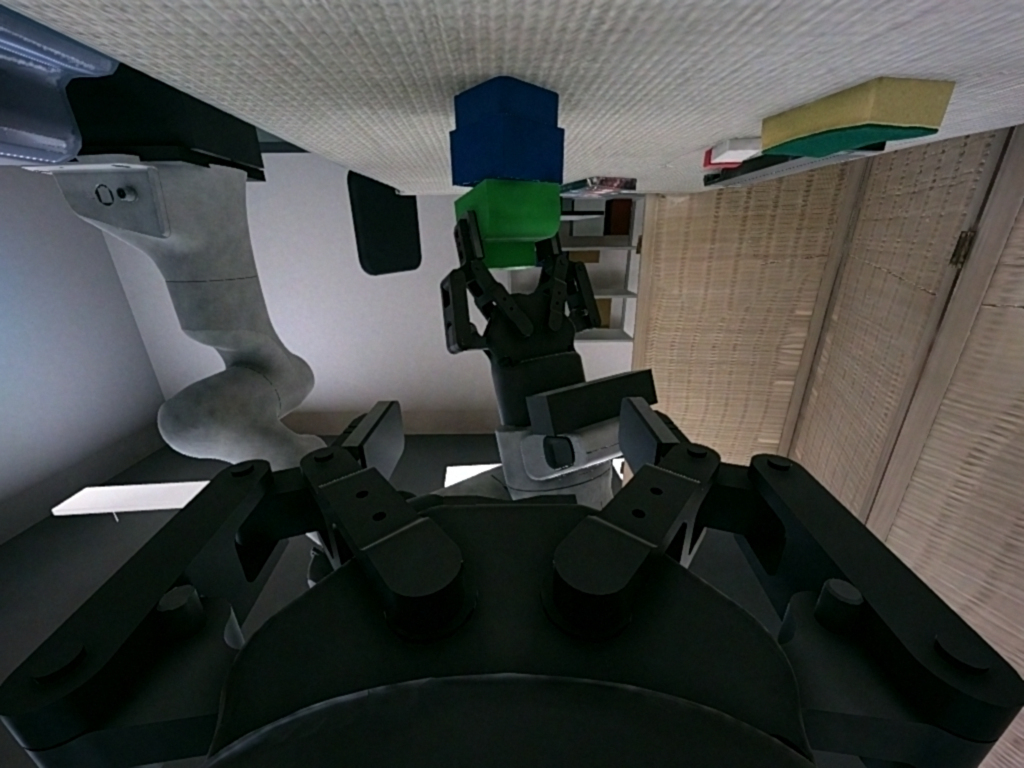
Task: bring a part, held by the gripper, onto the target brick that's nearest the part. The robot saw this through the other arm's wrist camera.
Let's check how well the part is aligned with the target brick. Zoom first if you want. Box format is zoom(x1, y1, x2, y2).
zoom(400, 110, 600, 310)
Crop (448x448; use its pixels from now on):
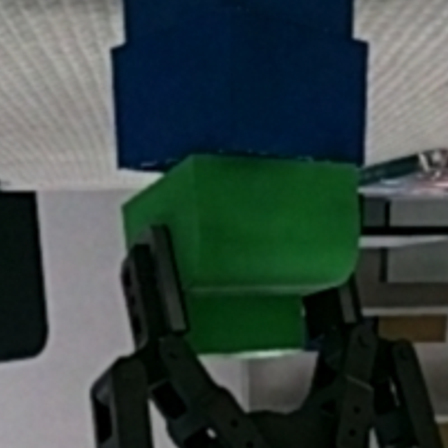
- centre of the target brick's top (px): [240, 167]
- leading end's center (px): [234, 185]
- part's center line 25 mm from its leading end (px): [240, 260]
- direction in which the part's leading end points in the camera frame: [-0.09, -0.97, -0.23]
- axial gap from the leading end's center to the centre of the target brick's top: 5.8 mm
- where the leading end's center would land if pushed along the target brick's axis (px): [233, 167]
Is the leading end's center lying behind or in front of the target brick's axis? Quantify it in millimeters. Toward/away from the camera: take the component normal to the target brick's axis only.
Unclear from this view: somewhere between 23.0 mm in front and 3.0 mm behind. I'd look again from closer, or from another side.
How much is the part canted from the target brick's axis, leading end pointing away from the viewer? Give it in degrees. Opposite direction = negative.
8
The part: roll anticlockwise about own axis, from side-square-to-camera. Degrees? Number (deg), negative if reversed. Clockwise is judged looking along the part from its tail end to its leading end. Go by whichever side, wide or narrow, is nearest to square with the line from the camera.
-30
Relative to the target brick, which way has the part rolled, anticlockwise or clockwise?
anticlockwise
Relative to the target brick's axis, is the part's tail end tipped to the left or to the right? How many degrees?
5° right
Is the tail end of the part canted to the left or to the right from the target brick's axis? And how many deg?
5° right
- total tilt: 9°
